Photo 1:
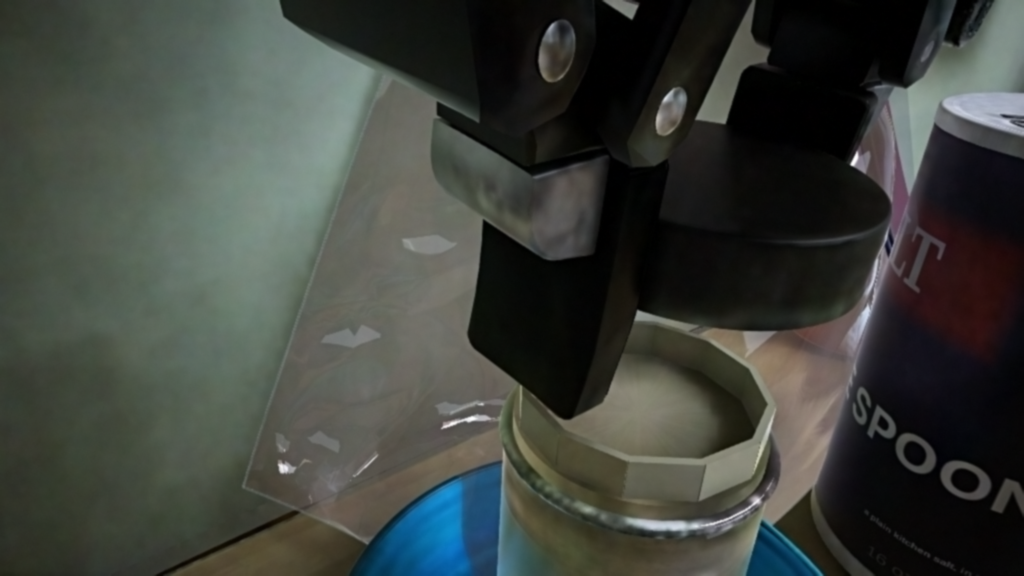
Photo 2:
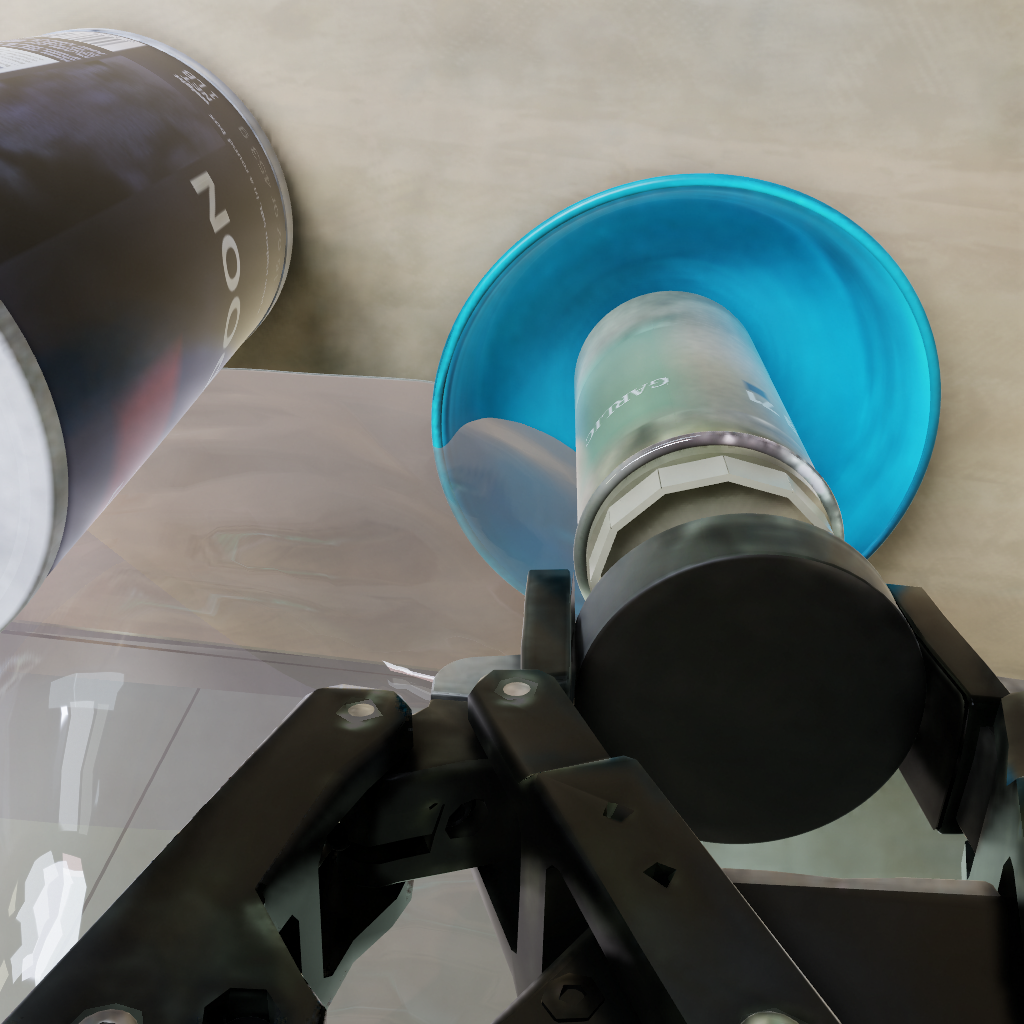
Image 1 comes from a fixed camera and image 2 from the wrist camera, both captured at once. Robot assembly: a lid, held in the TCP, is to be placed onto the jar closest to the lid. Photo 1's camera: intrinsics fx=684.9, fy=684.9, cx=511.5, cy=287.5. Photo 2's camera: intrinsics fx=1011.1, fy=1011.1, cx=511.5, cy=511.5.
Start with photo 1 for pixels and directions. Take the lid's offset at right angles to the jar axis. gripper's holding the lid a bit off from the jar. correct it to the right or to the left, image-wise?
to the left
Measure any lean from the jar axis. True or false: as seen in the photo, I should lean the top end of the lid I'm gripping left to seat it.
True
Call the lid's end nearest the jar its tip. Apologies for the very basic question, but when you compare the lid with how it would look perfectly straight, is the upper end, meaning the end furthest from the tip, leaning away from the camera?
No
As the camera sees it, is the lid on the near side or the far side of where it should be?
the near side
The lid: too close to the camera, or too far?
Too close
